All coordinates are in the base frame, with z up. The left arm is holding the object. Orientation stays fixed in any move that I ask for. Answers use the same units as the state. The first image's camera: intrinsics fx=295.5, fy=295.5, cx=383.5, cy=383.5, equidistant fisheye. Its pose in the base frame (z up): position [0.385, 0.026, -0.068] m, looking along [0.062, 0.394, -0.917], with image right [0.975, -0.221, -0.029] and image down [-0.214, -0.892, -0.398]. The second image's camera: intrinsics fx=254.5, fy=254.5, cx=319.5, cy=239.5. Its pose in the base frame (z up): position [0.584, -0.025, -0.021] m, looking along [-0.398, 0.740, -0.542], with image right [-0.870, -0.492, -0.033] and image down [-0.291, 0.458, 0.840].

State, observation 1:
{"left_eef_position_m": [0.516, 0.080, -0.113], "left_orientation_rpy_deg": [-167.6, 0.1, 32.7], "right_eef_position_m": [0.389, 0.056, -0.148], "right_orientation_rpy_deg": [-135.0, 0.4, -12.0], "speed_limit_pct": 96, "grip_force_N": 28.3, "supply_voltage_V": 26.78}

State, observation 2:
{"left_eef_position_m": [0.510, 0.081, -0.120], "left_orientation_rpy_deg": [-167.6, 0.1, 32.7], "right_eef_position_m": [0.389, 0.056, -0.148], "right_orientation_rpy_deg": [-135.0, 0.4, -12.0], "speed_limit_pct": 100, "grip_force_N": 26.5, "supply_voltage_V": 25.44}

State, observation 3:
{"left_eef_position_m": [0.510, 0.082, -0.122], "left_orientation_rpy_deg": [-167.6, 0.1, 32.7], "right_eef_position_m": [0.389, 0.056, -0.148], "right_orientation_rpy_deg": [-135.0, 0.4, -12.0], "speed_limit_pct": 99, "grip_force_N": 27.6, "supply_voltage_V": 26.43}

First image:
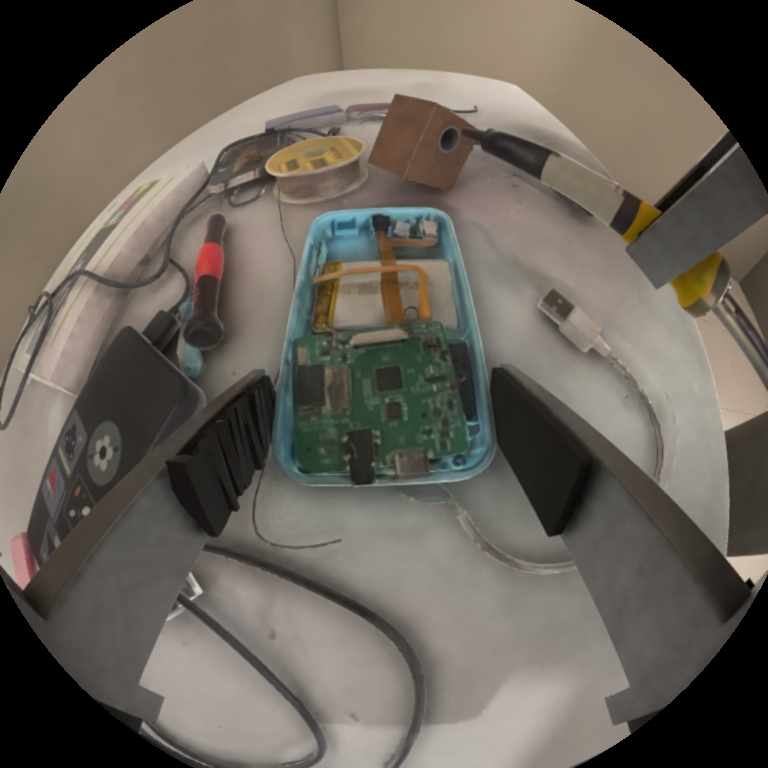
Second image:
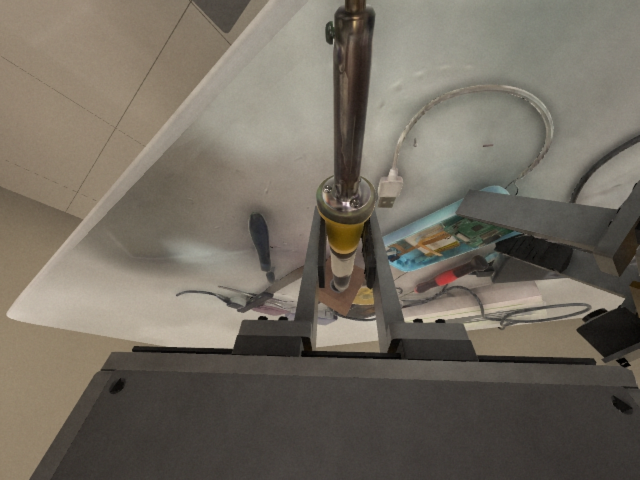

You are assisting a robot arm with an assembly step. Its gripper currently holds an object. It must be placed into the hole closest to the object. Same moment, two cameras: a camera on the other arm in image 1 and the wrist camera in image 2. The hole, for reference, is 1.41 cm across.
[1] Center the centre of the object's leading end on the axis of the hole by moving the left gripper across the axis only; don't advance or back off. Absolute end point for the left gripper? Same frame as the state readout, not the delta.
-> [0.511, 0.083, -0.130]
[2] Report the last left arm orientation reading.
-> [-167.6, 0.1, 32.7]
